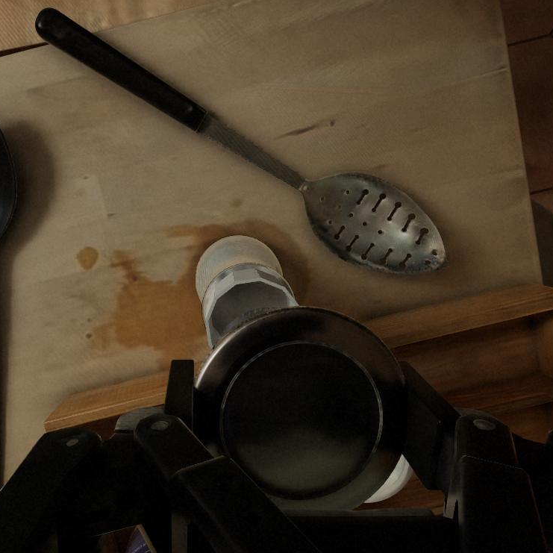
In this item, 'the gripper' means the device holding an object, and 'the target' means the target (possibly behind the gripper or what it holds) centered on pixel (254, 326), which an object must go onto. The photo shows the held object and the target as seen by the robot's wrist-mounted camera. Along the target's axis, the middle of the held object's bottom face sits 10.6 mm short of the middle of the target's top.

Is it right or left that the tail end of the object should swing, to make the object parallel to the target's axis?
Left
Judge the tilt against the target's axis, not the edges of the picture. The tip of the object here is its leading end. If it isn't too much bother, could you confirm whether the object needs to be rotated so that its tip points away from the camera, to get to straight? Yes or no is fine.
No
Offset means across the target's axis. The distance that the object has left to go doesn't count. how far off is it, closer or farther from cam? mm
farther, 14.6 mm
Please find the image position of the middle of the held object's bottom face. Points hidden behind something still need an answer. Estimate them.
[269, 365]
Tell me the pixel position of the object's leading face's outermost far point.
[286, 418]
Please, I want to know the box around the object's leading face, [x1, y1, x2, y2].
[210, 307, 327, 421]
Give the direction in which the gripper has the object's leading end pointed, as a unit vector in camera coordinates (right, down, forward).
[-0.04, -0.10, 0.99]
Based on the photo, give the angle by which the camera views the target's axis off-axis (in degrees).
13.6°
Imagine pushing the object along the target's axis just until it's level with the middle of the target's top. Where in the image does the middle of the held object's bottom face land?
[266, 357]
